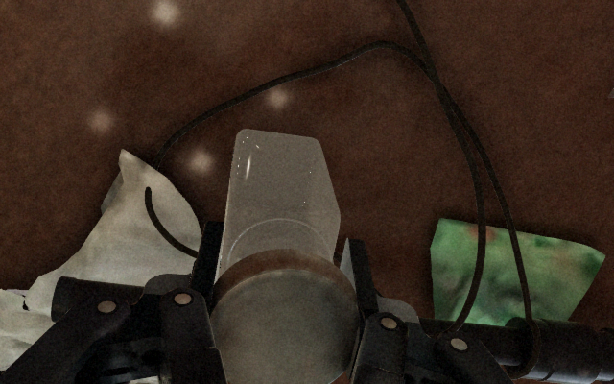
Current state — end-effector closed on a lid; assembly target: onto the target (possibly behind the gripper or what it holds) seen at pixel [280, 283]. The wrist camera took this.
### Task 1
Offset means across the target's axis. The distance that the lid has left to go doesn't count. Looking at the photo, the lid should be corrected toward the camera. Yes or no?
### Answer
No
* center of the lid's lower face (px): (282, 315)
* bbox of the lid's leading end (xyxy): [205, 248, 358, 375]
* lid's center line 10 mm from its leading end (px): (282, 336)
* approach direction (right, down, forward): [-0.05, -0.40, 0.92]
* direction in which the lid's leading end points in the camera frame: [-0.06, -0.40, 0.91]
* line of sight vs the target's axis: 32°
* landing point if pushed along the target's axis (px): (281, 264)
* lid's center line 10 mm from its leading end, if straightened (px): (282, 336)
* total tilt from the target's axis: 0°
